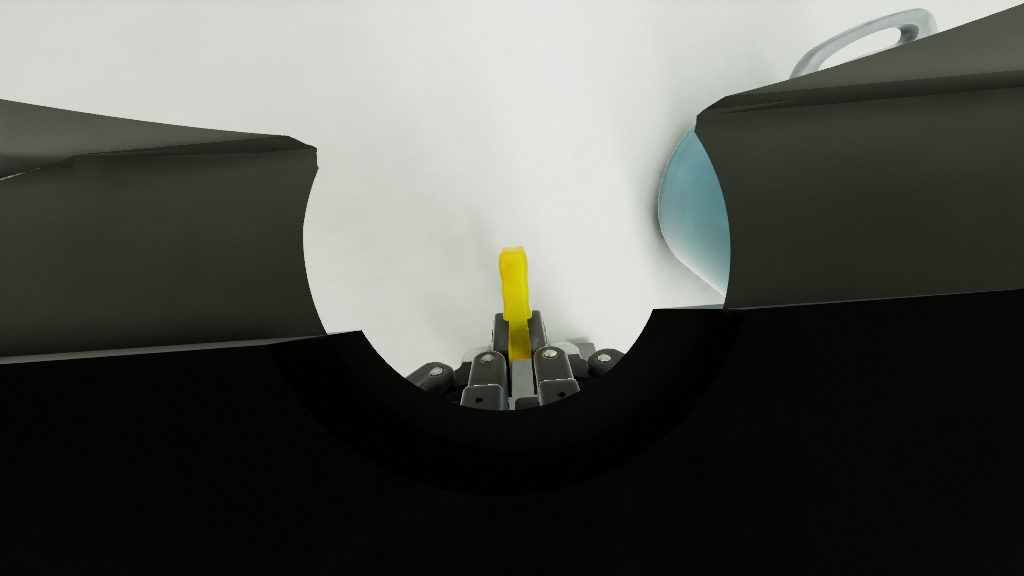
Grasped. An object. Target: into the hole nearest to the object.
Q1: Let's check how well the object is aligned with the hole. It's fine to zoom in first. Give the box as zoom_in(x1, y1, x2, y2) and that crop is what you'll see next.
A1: zoom_in(410, 250, 670, 510)
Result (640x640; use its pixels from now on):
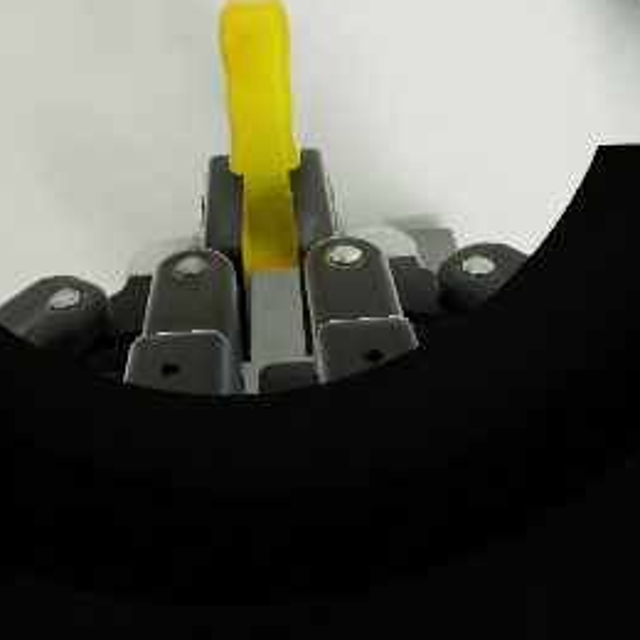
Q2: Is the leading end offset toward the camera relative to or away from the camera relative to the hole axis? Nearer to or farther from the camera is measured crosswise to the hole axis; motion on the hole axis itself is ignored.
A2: toward
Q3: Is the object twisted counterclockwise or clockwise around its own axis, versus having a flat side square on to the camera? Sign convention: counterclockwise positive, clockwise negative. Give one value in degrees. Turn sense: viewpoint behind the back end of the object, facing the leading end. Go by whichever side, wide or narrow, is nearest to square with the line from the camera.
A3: -4
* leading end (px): (273, 258)
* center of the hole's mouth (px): (295, 386)
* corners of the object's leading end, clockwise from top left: (246, 244), (300, 242), (301, 273), (243, 276)
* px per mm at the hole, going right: 4.7
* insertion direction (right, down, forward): [0.08, 0.91, 0.41]
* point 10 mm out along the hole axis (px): (292, 348)
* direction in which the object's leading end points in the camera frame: [0.08, 0.91, 0.40]
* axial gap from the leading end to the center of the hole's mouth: 34.5 mm
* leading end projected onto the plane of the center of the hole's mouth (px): (285, 398)
